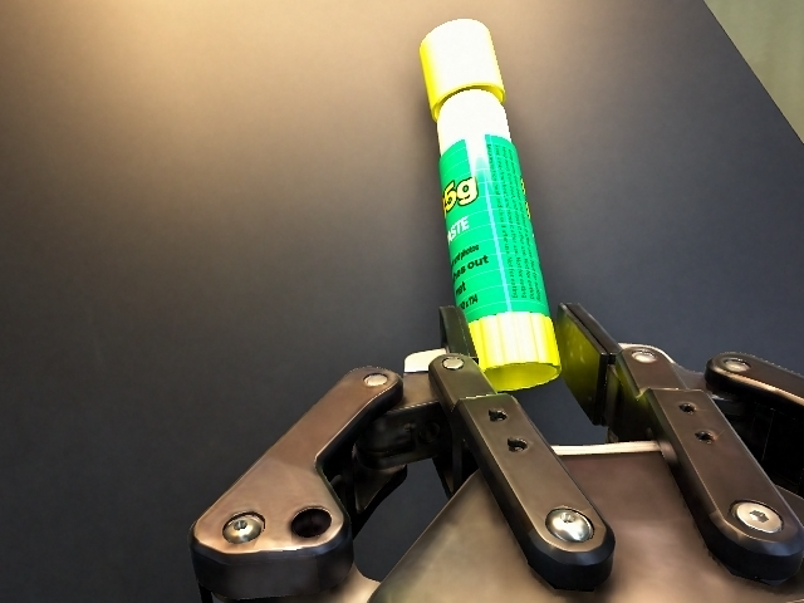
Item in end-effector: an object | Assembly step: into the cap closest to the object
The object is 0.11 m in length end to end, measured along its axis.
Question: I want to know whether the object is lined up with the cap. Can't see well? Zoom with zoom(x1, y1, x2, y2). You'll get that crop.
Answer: zoom(350, 20, 700, 370)
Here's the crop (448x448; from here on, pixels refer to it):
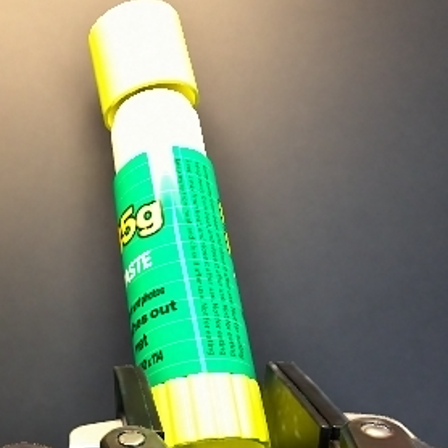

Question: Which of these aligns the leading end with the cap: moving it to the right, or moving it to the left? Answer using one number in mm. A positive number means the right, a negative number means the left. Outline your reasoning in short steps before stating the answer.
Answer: Leading end at (152, 118), cap at (151, 111)
Gap along the axis ≈ 3.7 mm
Pushed straight in, it lands at (150, 108)
Its miss has a component of 0.3 px to the left
Scale that way ≈ 3.26 px/mm
Offset = 0.3 / 3.26 = 0.1 mm
So: 0.1

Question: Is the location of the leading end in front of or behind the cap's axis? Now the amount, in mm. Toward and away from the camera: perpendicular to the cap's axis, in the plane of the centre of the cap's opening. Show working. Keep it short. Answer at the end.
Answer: Leading end at (152, 118), cap at (151, 111)
Gap along the axis ≈ 3.7 mm
Pushed straight in, it lands at (150, 108)
Its miss has a component of 2.7 px toward the viewer
Scale that way ≈ 1.75 px/mm
Offset = 2.7 / 1.75 = 1.5 mm
So: 1.5 mm in front

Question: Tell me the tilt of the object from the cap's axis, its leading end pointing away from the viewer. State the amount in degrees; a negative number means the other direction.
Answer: 12

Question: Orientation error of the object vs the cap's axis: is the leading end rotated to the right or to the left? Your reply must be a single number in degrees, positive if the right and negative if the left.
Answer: 3

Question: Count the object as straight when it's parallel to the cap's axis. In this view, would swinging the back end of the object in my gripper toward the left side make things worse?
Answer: Yes
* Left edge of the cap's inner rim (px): (108, 123)
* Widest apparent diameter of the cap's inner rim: 90 px
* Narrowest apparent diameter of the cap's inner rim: 48 px
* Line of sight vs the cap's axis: 58°
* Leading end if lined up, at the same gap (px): (153, 121)
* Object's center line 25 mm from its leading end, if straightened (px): (169, 190)
